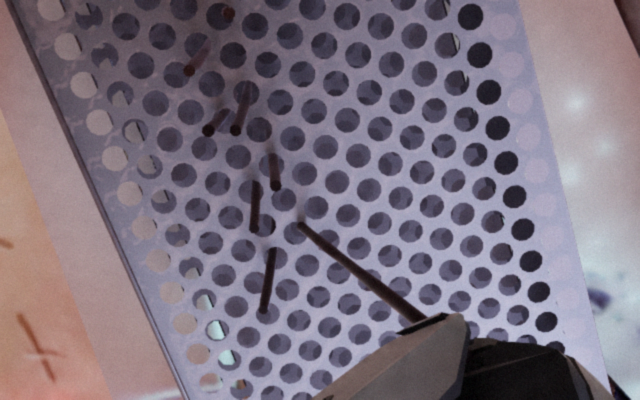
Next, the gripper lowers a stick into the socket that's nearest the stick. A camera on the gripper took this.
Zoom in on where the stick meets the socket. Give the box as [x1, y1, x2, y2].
[250, 200, 350, 300]
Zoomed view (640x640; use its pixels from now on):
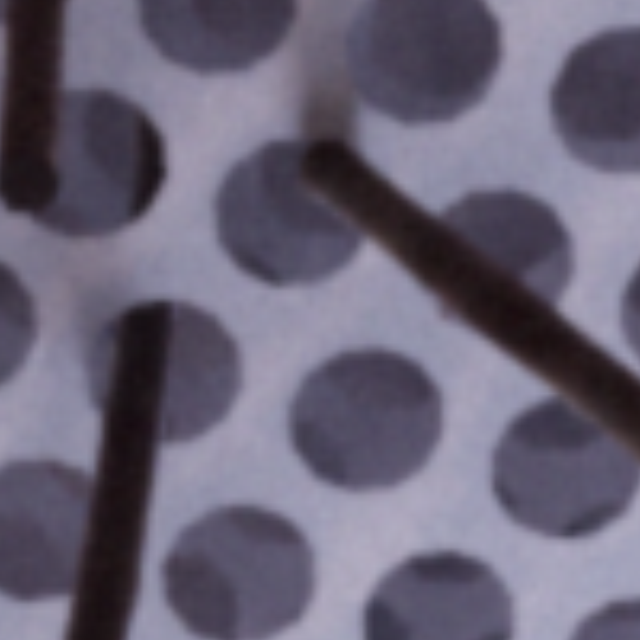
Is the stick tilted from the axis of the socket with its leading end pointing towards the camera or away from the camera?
away
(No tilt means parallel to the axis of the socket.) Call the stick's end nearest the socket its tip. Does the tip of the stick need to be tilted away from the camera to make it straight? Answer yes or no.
no
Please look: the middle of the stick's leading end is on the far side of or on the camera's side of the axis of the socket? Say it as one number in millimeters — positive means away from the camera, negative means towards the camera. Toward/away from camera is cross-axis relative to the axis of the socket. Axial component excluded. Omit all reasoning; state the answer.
-2
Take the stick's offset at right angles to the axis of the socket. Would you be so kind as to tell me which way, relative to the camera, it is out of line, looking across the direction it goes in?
Toward the camera
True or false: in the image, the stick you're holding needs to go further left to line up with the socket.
True
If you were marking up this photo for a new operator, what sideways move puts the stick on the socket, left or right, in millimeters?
Left, 2 mm
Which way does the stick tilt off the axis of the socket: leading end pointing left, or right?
left
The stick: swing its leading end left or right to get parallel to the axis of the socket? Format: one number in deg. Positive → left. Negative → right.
-12
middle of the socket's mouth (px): [292, 213]
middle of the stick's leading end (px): [328, 169]
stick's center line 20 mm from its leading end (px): [430, 250]
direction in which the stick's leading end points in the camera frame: [-0.26, -0.15, 0.95]
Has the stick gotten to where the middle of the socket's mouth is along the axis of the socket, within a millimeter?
yes
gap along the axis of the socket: 1 mm
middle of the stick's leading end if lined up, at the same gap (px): [293, 219]
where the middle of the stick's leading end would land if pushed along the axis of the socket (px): [327, 164]
